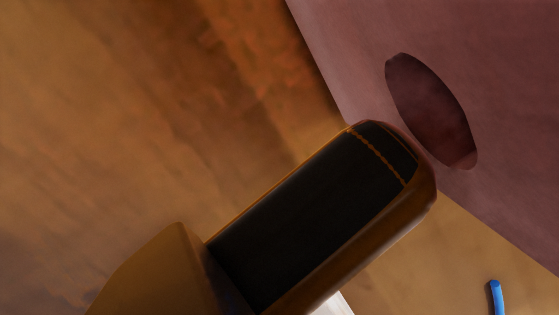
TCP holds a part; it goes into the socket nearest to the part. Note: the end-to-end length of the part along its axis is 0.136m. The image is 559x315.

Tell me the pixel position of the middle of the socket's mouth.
(426, 113)
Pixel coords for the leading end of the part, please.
(411, 148)
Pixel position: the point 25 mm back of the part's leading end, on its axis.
(268, 265)
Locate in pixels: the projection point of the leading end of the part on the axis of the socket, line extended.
(404, 127)
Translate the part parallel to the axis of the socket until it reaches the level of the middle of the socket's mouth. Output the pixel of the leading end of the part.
(432, 134)
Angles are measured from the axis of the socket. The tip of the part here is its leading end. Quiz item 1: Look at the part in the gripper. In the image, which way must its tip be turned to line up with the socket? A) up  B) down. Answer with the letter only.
B
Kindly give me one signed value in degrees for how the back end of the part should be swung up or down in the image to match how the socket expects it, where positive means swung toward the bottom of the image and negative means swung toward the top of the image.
-6.7°
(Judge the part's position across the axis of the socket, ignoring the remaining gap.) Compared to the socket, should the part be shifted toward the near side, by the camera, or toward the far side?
Toward the near side, 2.6 mm.
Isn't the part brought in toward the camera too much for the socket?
No
